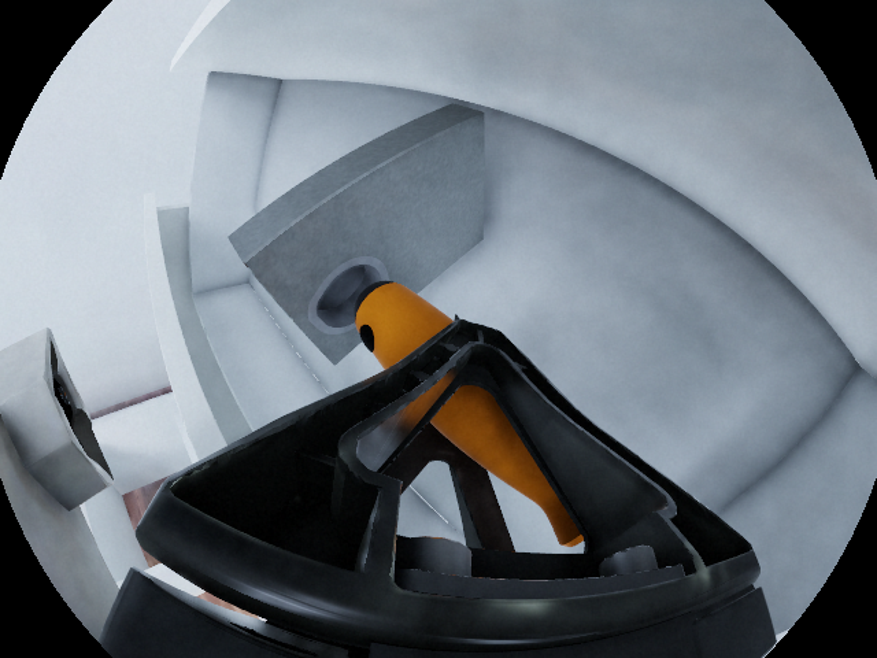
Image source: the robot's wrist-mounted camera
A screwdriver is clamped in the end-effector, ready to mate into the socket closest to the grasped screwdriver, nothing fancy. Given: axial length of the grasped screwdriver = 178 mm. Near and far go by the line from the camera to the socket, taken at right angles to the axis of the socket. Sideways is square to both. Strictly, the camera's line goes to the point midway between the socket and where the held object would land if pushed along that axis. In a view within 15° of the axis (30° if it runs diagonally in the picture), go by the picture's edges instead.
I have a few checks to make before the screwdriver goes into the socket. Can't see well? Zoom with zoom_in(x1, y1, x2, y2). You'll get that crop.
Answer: zoom_in(170, 200, 530, 560)
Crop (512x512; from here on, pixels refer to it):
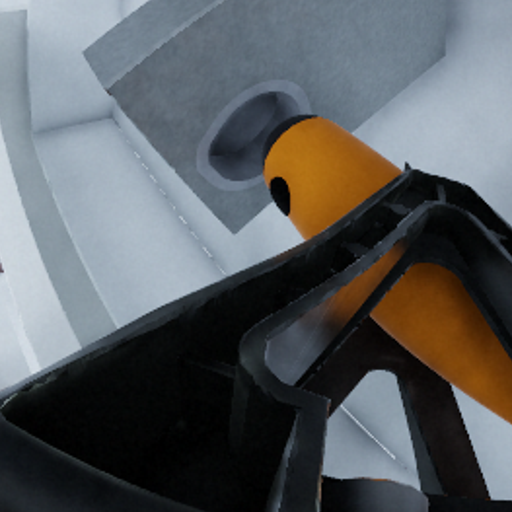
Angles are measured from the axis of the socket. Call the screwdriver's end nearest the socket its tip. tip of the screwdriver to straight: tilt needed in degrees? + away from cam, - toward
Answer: -7°
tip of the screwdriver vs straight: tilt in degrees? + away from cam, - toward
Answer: +7°
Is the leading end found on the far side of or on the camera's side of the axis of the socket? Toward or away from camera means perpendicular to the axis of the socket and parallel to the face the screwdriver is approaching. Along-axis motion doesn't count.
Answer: Camera's side
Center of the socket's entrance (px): (258, 138)
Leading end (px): (290, 144)
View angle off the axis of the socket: 51°
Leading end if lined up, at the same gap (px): (284, 163)
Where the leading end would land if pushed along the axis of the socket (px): (263, 119)
